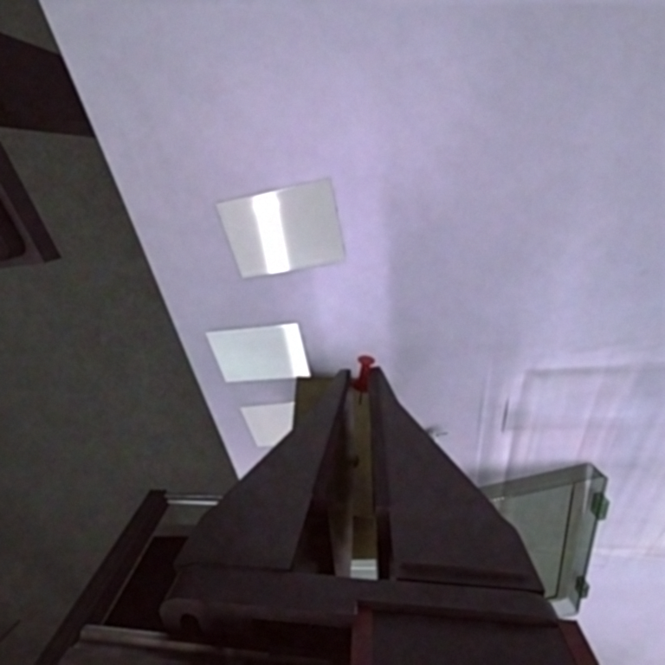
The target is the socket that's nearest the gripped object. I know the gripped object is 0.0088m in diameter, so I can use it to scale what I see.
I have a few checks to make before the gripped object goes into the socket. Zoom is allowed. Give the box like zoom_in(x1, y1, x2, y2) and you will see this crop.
zoom_in(240, 320, 420, 500)
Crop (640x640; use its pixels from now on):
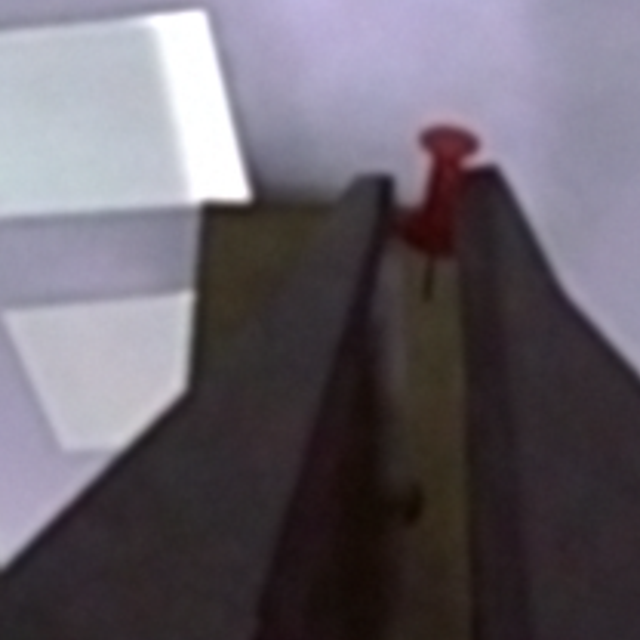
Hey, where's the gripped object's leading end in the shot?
[426, 306]
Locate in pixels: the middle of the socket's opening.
[382, 496]
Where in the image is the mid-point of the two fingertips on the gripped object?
[438, 268]
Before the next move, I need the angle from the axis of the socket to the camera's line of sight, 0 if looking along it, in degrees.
40°
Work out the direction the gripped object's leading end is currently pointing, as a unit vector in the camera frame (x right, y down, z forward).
[-0.08, 0.91, 0.40]
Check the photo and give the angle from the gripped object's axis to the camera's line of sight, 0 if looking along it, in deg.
54°
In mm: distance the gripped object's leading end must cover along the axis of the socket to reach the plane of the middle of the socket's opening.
34.7 mm
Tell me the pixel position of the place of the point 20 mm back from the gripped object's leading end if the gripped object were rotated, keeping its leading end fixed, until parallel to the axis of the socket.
[447, 163]
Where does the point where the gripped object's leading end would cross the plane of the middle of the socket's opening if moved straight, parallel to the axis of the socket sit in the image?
[396, 509]
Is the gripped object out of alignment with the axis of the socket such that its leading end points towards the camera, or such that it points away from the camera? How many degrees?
Towards, 5°
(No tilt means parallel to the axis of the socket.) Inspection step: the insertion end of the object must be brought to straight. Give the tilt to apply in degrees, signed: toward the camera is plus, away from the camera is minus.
-5°
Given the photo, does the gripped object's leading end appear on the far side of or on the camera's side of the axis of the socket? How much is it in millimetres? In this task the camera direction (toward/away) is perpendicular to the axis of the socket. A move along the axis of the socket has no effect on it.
Camera's side, 1.6 mm
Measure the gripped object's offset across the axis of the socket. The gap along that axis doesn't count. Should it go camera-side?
No.
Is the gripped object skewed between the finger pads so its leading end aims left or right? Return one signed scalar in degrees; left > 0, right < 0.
9
